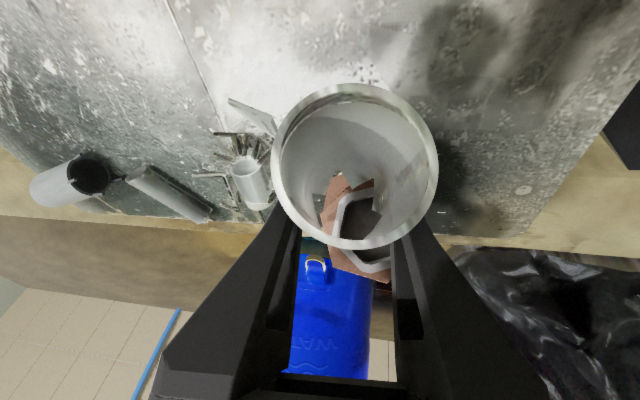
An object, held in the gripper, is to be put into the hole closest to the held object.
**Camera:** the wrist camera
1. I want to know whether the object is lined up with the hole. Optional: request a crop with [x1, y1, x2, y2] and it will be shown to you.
[240, 110, 470, 340]
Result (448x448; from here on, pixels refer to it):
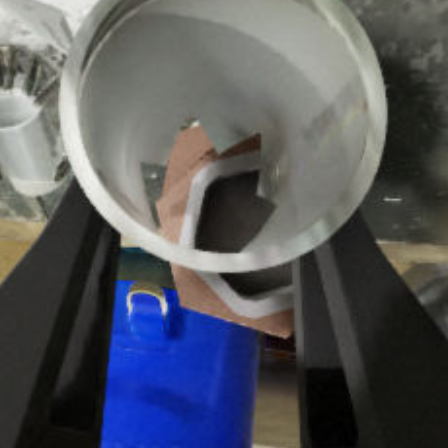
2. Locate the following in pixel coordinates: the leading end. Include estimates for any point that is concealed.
(203, 207)
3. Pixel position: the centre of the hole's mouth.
(257, 231)
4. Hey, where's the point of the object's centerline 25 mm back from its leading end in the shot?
(204, 197)
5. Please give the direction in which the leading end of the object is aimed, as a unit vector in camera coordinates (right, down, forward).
[0.07, 0.17, 0.98]
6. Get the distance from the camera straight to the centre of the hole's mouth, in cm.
17.6 cm
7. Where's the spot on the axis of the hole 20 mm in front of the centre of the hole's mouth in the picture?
(267, 231)
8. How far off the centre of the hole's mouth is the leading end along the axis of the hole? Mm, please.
Hard to tell from nearly end-on: about 3 to 22 mm. A look from the side would help.
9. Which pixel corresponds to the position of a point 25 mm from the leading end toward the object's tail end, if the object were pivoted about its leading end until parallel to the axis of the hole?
(206, 203)
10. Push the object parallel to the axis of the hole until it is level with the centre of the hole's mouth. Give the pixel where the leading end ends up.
(203, 208)
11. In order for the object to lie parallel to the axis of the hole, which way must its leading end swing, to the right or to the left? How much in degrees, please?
1 degree left
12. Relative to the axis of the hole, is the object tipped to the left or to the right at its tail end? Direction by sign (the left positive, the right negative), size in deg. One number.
1
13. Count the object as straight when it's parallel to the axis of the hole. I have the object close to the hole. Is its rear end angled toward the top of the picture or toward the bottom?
Top
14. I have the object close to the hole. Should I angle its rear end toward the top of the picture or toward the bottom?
Bottom
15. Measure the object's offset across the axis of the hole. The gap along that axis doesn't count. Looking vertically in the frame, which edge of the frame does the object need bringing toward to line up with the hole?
The bottom edge
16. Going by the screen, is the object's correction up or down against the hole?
The correction is down on the screen.
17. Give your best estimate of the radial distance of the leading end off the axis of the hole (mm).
18.9
